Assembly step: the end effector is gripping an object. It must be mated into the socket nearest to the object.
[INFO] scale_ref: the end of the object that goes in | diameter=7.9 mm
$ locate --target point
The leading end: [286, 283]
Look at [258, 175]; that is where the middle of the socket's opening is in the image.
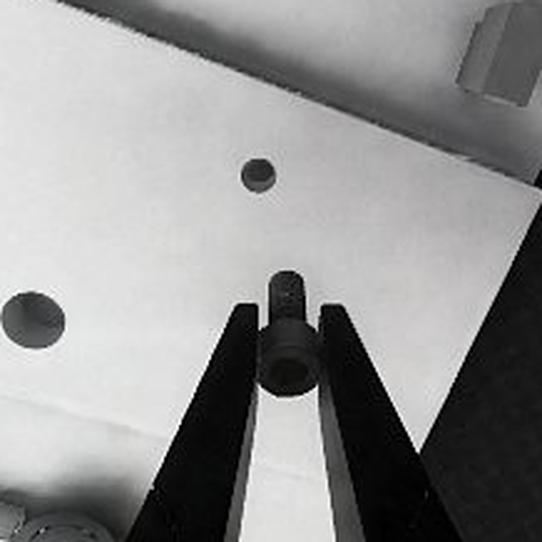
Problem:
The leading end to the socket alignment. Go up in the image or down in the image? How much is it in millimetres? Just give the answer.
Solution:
up, 18.8 mm
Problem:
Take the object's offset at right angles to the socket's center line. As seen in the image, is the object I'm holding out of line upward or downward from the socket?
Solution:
downward
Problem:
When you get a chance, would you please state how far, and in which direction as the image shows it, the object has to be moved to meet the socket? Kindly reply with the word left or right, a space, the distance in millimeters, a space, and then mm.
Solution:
left 5.8 mm
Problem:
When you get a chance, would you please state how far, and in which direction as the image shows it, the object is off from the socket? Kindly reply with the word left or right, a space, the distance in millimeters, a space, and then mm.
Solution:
right 5.8 mm
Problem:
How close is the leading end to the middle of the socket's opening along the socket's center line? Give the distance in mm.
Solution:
Can't tell exactly from nearly end-on: probably 18 to 34 mm. A look from the side would settle it.
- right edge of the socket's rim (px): [276, 175]
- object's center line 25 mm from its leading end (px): [288, 360]
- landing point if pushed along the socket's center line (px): [282, 244]
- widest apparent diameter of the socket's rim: 35 px
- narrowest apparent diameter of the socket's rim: 34 px
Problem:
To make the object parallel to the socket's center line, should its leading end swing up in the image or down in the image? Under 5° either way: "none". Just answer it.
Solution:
down
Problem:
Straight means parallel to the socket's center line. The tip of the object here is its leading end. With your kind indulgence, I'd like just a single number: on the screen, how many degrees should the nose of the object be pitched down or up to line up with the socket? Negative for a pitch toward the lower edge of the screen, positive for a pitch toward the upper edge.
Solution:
-12.5°
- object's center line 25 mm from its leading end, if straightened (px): [292, 334]
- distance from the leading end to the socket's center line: 19.6 mm
